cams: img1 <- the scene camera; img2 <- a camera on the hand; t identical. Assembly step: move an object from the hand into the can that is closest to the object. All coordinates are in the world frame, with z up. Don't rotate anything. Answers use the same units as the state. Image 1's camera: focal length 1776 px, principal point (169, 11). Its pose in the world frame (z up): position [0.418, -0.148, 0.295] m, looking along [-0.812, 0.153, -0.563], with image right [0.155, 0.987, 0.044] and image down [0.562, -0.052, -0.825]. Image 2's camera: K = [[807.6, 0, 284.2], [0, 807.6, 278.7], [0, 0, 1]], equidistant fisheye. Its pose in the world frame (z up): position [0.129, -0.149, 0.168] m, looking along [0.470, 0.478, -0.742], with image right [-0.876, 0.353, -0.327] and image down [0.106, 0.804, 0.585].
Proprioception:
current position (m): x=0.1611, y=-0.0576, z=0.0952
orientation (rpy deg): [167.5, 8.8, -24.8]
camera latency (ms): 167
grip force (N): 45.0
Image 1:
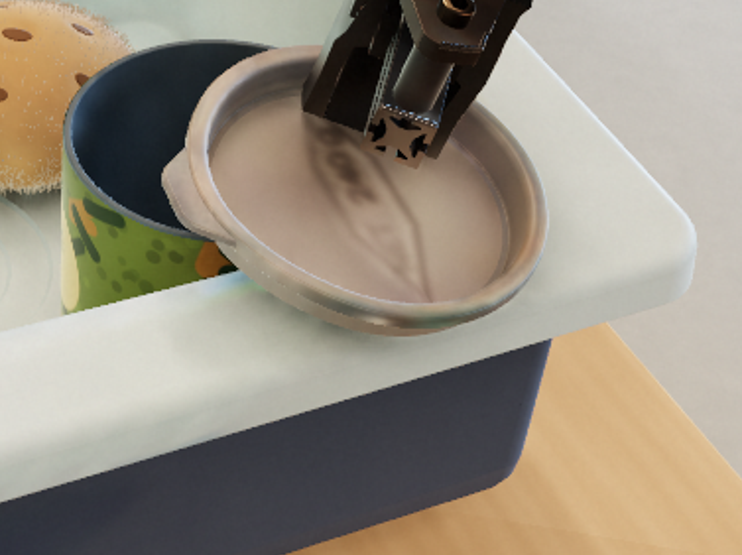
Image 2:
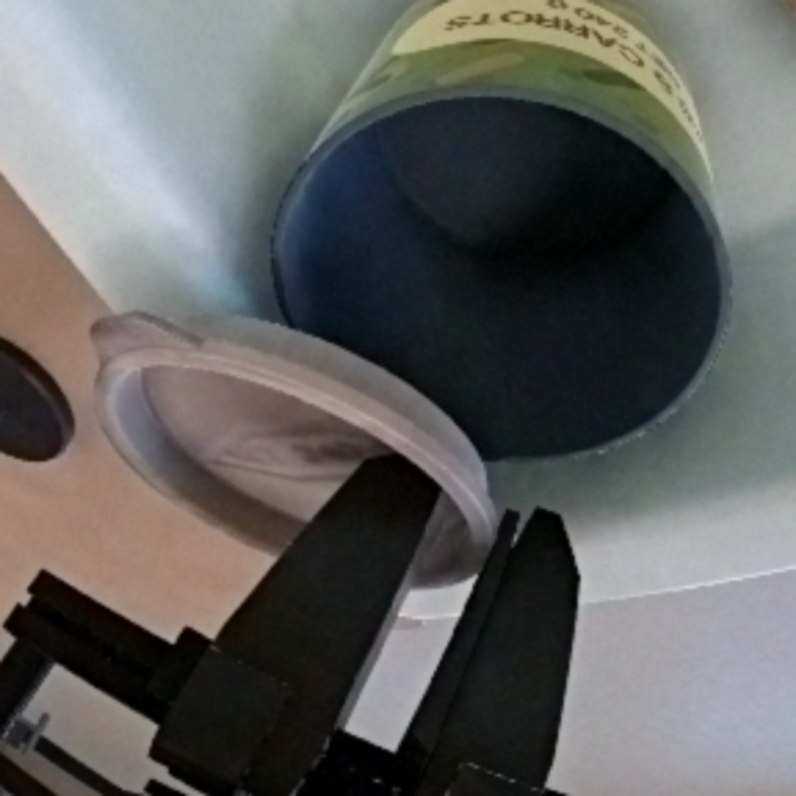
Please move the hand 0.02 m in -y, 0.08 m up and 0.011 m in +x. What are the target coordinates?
x=0.1721, y=-0.0776, z=0.1752
